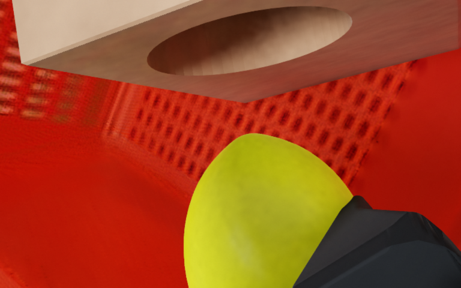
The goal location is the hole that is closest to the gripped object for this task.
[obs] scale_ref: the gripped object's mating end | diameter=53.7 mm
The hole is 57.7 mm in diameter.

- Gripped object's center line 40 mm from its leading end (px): (280, 264)
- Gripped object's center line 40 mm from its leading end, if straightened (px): (272, 281)
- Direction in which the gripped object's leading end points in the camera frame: [-0.26, -0.94, -0.21]

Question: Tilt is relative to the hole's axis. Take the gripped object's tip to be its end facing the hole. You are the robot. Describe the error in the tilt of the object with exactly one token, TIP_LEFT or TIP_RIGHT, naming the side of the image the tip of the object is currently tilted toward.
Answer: TIP_LEFT
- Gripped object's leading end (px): (245, 134)
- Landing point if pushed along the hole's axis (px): (230, 47)

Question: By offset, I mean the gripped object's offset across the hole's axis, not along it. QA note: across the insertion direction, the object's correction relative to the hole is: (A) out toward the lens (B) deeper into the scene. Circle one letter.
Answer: B

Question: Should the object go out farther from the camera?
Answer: Yes
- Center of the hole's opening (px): (248, 47)
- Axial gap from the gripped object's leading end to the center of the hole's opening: 2.47 cm

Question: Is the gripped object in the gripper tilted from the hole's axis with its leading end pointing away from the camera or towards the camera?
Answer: Towards

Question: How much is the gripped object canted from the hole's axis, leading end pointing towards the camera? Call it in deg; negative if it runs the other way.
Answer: 17
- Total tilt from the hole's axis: 17 degrees
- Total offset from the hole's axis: 0.60 cm
